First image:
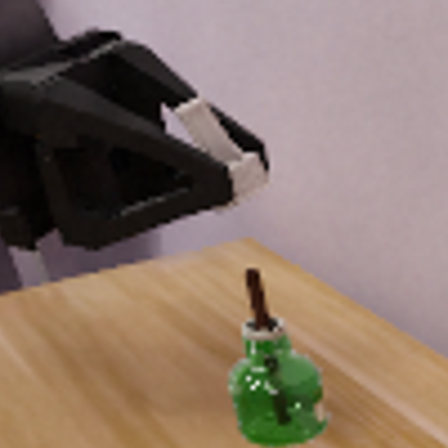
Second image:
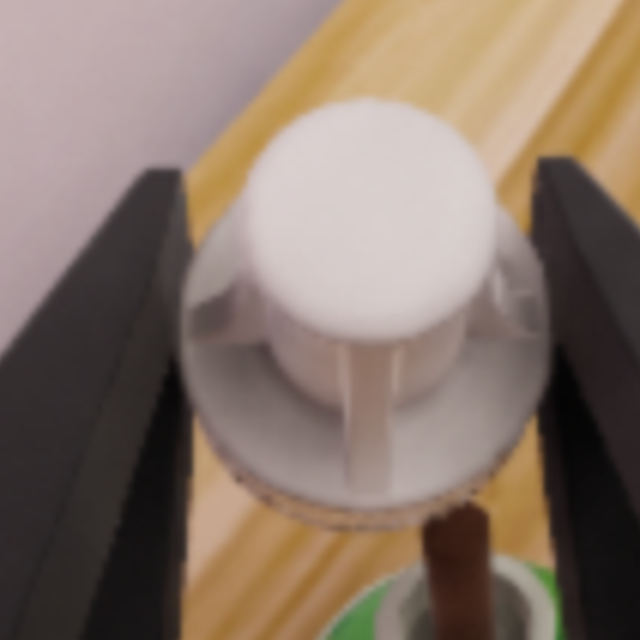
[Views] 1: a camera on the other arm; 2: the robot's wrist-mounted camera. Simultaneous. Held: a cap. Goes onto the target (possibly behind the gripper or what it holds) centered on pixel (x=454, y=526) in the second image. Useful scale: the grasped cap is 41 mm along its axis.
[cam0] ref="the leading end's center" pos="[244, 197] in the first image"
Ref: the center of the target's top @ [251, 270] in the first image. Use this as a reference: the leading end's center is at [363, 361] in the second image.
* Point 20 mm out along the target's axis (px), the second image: [444, 427]
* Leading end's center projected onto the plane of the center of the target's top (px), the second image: [392, 528]

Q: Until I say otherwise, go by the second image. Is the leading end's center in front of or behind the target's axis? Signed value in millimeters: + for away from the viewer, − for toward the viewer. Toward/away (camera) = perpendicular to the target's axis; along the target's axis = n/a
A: 0.8
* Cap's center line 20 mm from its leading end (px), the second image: [365, 303]
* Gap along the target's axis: 31.2 mm

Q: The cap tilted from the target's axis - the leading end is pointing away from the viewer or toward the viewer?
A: Away

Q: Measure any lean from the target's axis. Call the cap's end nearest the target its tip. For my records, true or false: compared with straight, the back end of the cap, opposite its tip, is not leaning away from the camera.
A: True

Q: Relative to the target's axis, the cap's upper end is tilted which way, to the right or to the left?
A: Right
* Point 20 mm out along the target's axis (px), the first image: [241, 227]
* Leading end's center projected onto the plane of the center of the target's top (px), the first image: [259, 266]

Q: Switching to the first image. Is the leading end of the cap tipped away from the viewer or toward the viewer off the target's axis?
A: Toward

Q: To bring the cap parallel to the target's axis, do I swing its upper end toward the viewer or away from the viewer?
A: Toward
